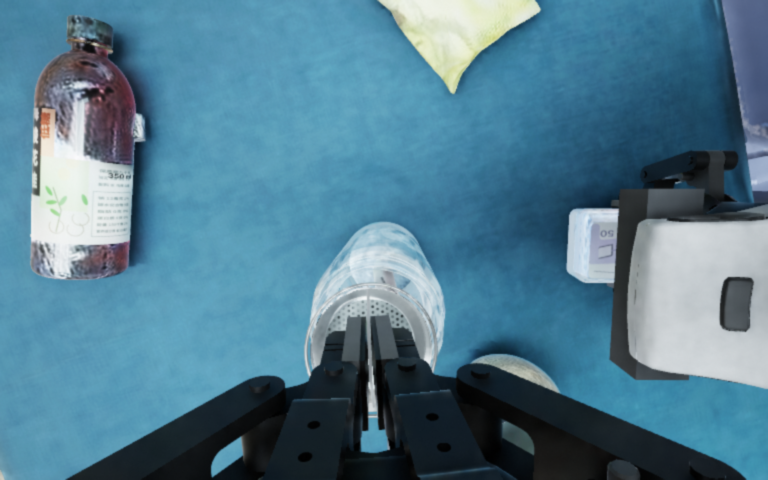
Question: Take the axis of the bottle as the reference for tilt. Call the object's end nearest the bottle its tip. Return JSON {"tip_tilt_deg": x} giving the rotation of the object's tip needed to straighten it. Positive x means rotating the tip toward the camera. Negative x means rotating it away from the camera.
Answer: {"tip_tilt_deg": 11}

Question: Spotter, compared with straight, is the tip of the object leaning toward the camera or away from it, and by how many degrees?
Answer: Away from the camera, 11°

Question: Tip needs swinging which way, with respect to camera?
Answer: Toward the camera.

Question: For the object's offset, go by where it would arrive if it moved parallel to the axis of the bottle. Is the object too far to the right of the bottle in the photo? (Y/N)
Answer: N

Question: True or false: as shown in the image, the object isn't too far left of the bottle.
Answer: False

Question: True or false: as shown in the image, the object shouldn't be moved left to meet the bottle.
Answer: True

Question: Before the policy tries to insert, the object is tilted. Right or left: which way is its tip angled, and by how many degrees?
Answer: Left, 5 degrees

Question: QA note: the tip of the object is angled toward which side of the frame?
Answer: Left

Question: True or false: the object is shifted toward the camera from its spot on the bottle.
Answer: False

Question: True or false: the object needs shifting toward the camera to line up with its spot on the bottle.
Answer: True
